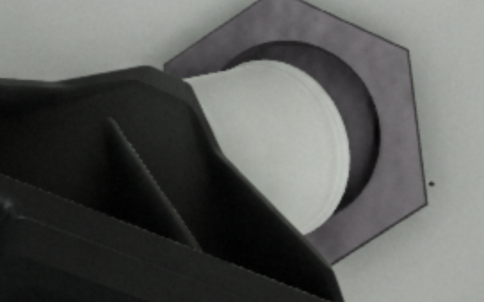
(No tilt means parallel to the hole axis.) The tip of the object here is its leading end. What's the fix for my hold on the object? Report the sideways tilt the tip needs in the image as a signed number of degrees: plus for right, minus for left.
-25°

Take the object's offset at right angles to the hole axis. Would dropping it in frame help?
No

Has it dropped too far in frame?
Yes

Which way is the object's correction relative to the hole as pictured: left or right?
Right

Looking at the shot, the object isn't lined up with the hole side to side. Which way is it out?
Left

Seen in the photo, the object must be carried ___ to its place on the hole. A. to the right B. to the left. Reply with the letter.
A

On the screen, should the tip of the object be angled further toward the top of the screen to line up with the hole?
No
